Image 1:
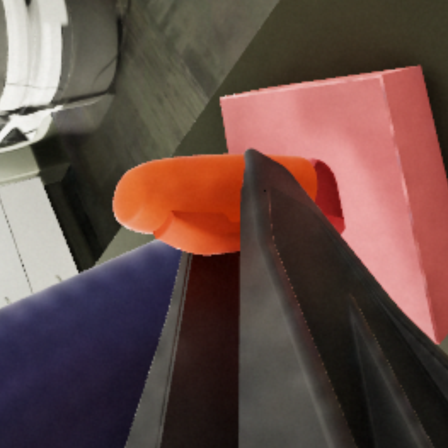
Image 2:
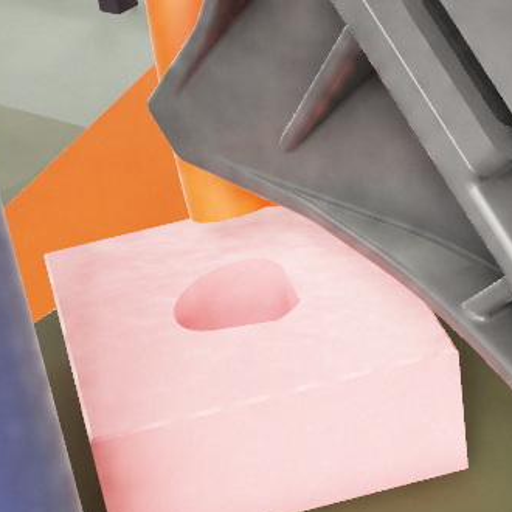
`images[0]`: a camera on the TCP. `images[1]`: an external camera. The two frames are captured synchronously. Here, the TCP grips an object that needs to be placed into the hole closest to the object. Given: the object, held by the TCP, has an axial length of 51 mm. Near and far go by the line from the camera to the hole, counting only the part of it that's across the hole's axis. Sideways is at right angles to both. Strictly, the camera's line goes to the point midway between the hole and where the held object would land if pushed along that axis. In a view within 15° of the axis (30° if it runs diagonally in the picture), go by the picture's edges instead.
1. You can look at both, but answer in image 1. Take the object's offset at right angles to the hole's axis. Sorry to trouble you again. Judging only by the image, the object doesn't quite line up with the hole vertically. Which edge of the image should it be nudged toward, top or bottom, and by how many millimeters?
Bottom, 2.6 mm
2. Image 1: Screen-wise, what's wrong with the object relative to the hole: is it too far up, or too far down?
It's too far up on the screen.
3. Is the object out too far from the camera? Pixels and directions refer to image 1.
No
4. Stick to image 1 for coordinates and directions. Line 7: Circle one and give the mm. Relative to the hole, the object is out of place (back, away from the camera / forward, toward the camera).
Forward, toward the camera, 6.9 mm
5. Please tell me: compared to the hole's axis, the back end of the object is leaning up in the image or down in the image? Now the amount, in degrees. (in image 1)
15° up
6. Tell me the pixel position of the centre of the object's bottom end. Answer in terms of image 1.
[290, 197]
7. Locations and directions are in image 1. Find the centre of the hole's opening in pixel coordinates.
[310, 199]
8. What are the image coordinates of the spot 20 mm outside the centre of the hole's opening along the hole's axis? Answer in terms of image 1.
[267, 221]
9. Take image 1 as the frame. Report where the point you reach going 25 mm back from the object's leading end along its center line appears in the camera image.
[221, 198]
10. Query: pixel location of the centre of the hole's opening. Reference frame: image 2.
[235, 295]
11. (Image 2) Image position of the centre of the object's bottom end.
[246, 202]
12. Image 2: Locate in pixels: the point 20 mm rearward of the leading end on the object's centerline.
[221, 94]
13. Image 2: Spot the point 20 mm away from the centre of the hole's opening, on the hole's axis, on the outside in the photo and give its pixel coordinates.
[218, 199]
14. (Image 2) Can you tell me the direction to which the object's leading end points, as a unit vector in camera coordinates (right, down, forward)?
[0.22, 0.92, 0.33]
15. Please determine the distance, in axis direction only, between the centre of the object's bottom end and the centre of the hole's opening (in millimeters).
15.4
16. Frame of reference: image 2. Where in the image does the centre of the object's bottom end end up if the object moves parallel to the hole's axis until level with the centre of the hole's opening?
[258, 275]
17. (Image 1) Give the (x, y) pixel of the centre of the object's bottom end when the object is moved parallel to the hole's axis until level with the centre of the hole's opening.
[322, 182]
